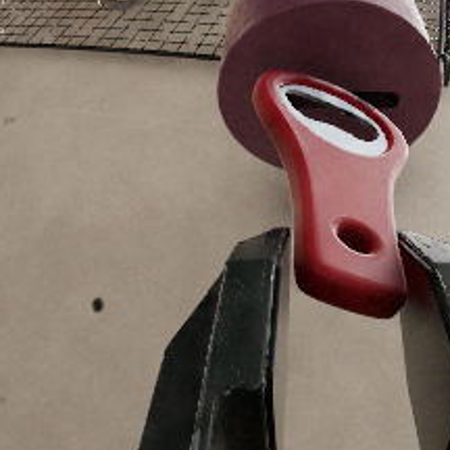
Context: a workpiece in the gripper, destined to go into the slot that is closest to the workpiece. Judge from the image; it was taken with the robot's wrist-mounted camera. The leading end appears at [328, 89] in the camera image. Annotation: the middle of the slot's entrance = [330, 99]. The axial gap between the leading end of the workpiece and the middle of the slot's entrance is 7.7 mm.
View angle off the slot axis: 39°
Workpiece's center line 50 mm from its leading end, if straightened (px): [340, 208]
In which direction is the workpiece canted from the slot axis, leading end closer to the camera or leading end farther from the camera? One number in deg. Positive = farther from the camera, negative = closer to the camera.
17
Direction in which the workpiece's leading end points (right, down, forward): [0.01, -0.54, 0.84]
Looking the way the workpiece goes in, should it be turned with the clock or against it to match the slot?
Against it
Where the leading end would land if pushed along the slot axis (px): [326, 75]
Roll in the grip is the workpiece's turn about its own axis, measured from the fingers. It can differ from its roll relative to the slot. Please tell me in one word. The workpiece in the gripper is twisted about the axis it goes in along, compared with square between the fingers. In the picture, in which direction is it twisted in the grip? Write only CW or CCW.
CW
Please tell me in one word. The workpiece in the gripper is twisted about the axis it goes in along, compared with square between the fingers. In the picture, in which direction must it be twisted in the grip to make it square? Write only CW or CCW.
CCW
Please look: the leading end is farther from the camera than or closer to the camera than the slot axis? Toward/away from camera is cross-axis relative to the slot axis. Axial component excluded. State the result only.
Closer
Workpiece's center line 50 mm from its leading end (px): [338, 163]
